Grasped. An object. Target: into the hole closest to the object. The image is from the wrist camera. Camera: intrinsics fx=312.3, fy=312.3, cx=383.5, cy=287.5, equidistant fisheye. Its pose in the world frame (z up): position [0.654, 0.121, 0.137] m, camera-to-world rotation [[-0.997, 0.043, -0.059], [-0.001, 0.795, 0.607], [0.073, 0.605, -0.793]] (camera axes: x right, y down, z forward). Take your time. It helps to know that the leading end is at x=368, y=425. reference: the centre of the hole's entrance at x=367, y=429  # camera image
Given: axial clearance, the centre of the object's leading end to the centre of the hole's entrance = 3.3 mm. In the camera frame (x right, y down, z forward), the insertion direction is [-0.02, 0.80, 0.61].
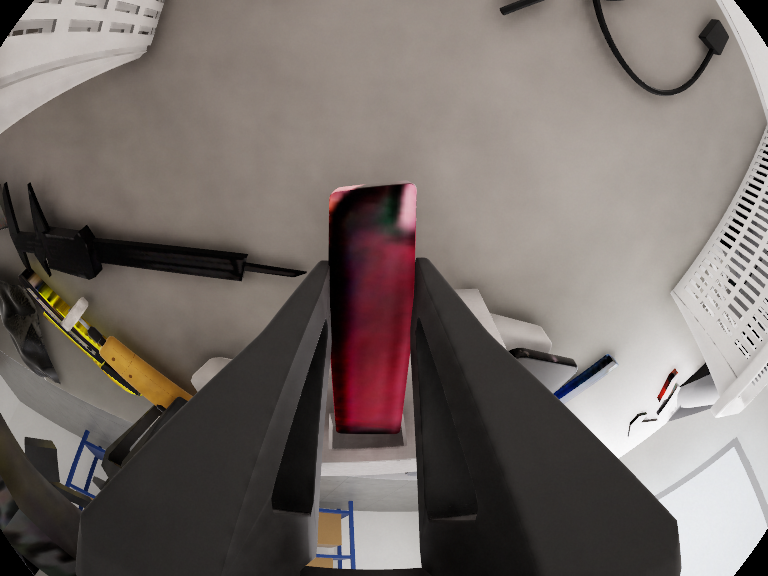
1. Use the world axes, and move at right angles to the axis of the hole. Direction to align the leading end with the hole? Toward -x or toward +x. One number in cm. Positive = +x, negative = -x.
0.05

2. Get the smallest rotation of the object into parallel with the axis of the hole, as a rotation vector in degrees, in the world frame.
[-14, 0, 2]

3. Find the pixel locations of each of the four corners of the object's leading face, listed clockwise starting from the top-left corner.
x=338, y=415, x=397, y=415, x=399, y=435, x=336, y=434

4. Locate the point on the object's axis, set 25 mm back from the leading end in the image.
x=367, y=373

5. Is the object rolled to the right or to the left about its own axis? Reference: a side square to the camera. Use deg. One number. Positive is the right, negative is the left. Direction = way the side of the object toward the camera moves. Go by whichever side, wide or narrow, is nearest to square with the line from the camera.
0

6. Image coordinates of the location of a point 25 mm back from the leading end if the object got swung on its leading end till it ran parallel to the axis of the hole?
x=366, y=387

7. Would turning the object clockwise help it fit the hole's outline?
No.

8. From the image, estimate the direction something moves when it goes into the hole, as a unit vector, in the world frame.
[0.01, 1.00, 0.00]

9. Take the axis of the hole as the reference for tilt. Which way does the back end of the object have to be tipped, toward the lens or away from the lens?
Toward the lens

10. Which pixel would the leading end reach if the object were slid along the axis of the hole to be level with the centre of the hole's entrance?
x=368, y=429

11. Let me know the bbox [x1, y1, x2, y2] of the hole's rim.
[328, 409, 407, 449]

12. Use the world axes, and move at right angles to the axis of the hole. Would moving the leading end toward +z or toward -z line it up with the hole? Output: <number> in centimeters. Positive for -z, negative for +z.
-0.02

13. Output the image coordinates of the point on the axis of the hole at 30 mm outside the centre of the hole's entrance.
x=364, y=384

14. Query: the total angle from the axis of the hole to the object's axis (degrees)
14
